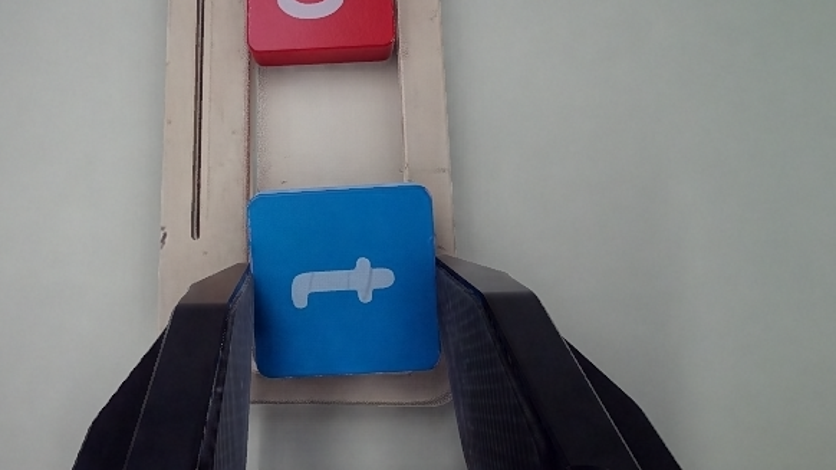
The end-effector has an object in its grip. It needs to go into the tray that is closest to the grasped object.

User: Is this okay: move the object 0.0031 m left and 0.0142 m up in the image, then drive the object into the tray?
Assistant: Not yet. Tilt the object's top 4 deg left and 12 deg up in the image, pivoting on its leading end. Then make that move, and slide it straight in.

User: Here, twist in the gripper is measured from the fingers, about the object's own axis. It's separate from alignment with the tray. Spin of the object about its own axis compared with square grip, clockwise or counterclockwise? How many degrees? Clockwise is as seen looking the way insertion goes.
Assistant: 2 deg counterclockwise
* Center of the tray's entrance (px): (327, 202)
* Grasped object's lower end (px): (341, 271)
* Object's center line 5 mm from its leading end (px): (342, 277)
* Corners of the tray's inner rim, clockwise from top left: (249, 55), (399, 47), (416, 371), (247, 371)
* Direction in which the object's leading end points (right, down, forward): [0.03, -0.02, 1.00]
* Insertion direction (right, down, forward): [0.10, 0.19, 0.98]

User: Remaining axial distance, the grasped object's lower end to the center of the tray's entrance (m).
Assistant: Can't tell exactly from nearly end-on: roughly 0.0010 to 0.0140 m. A look from the side would settle it.
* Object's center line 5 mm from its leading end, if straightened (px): (340, 271)
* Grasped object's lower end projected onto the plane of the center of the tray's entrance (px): (342, 271)
